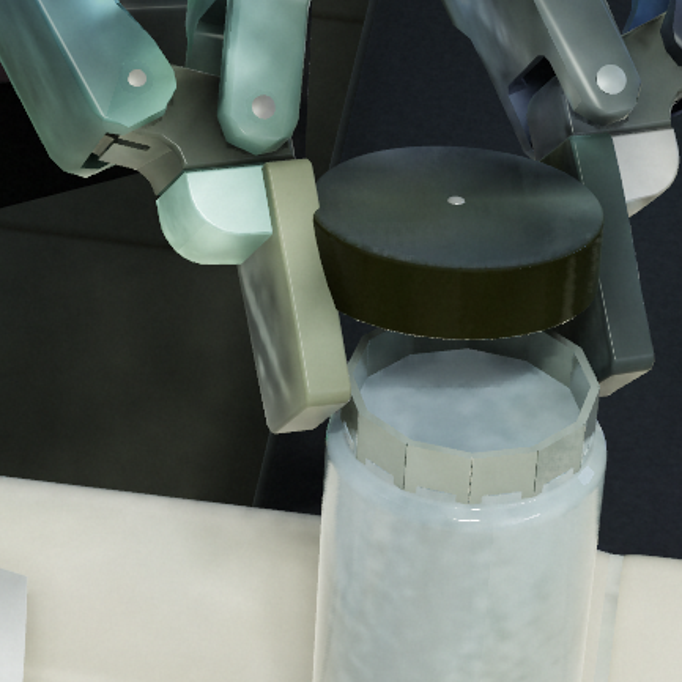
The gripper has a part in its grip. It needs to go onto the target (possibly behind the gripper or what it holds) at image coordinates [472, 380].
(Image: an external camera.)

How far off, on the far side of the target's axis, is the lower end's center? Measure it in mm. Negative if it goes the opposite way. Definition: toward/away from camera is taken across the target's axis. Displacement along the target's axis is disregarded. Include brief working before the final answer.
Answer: Lower end at (451, 276), target at (472, 380)
Gap along the axis ≈ 11.5 mm
Pushed straight on, it lands at (446, 339)
Its miss has a component of 39.0 px further from the camera
Scale that way ≈ 3.91 px/mm
Offset = 39.0 / 3.91 = 10.0 mm
Answer: 10.0

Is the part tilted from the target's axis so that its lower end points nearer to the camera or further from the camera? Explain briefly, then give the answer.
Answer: If it were straight, the part would be seen about 55° from end-on
It's seen about 65° from end-on
Its tail end leans 65 - 55 = 10° further from the camera, so its lower end points nearer to the camera
Answer: Nearer

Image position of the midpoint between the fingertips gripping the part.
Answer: (464, 410)

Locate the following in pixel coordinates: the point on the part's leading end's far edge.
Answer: (457, 217)

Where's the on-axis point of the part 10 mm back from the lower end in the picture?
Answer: (455, 215)

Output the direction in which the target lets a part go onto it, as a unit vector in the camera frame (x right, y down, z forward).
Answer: [-0.06, 0.79, 0.61]

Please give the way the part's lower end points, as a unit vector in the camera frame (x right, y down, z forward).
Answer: [-0.05, 0.89, 0.46]

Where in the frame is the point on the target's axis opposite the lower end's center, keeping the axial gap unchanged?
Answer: (477, 317)
